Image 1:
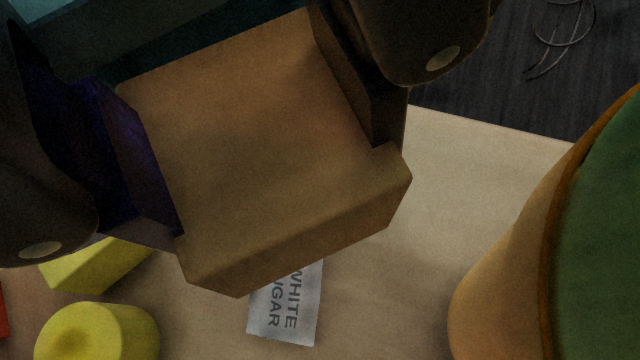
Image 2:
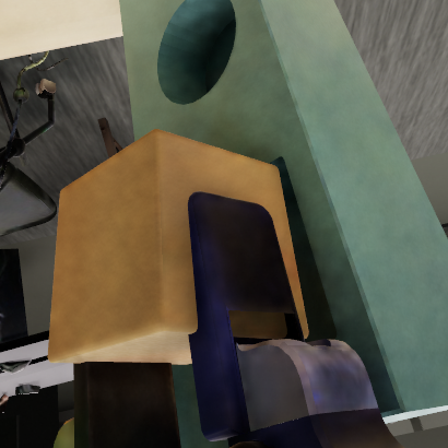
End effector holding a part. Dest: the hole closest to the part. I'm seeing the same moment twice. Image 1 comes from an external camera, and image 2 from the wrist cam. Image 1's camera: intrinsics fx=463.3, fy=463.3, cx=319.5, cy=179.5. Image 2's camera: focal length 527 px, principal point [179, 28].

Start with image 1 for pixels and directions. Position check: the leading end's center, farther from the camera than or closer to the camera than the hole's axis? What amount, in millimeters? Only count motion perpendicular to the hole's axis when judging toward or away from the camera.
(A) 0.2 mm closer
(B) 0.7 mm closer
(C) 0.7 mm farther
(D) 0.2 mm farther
C

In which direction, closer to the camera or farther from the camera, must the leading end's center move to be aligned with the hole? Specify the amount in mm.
closer, 0.7 mm

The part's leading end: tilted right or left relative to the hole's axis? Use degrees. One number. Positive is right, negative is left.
1

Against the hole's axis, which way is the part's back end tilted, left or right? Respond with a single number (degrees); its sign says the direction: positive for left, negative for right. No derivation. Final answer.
1

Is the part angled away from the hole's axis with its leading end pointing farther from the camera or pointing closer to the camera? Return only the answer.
closer

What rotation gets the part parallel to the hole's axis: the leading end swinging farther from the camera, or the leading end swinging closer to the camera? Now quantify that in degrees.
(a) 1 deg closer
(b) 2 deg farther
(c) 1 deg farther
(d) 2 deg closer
b

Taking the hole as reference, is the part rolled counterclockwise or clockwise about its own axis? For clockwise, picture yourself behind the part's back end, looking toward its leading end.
clockwise

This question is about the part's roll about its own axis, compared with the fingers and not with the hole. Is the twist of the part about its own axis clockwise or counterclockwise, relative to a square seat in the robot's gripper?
clockwise
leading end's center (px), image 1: [235, 90]
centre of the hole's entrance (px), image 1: [229, 77]
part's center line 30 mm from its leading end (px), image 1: [295, 218]
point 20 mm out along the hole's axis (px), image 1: [268, 156]
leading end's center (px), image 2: [233, 265]
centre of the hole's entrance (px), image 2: [243, 269]
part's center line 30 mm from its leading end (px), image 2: [128, 248]
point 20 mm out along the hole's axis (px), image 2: [177, 263]
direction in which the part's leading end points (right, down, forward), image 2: [0.77, 0.35, 0.53]
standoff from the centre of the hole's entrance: 3.0 mm
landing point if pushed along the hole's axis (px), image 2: [242, 266]
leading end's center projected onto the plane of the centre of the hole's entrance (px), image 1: [230, 79]

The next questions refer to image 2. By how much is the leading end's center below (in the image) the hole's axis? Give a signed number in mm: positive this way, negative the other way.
-0.7
